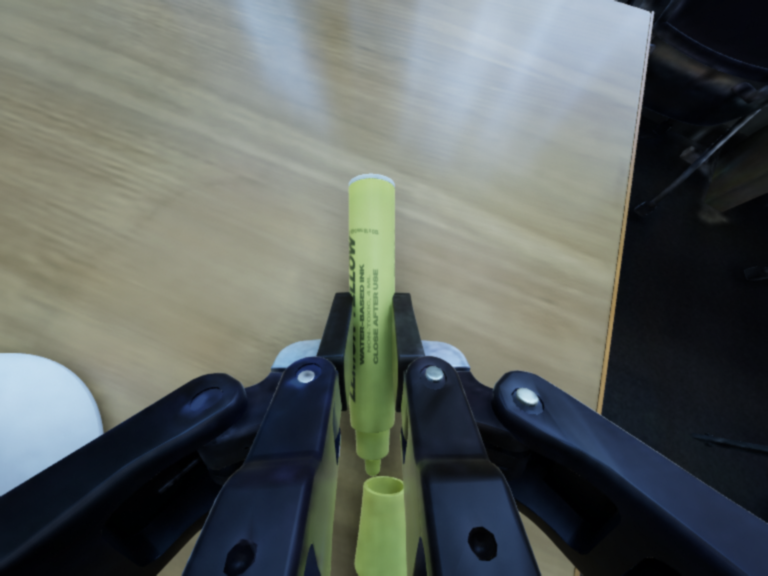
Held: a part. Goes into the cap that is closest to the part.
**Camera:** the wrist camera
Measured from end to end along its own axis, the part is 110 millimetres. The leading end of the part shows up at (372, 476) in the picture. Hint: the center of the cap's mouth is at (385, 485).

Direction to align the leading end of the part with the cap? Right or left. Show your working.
Leading end at (372, 476), cap at (385, 485)
Gap along the axis ≈ 2.5 mm
Pushed straight in, it lands at (372, 484)
Its miss has a component of 13.1 px left
Scale that way ≈ 2.75 px/mm
Offset = 13.1 / 2.75 = 4.8 mm
So: right
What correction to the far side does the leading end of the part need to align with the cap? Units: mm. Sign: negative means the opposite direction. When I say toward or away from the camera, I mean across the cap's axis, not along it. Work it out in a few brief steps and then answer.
Leading end at (372, 476), cap at (385, 485)
Gap along the axis ≈ 2.5 mm
Pushed straight in, it lands at (372, 484)
Its miss has a component of 0.2 px to the near side
Scale that way ≈ 1.24 px/mm
Offset = 0.2 / 1.24 = 0.2 mm
So: 0.2
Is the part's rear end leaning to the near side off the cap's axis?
yes
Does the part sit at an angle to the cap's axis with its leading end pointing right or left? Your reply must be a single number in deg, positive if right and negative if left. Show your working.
Leading end at (372, 476)
50 mm back along its center line: (372, 338)
If it were straight, that would be at (380, 338)
The difference has a component of 6.9 px left
At about 2.48 px/mm, that's 6.9 / 2.48 = 2.8 mm
Its rear end leans asin(2.8 / 50) = 3° that way, so its leading end points right
So: 3
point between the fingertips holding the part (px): (372, 313)
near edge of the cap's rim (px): (385, 493)
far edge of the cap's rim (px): (385, 477)
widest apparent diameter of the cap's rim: 36 px
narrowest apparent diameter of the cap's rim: 16 px
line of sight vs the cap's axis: 69 degrees
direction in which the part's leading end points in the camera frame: [0.01, 1.00, -0.07]
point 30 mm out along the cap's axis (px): (389, 396)
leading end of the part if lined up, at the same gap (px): (385, 477)
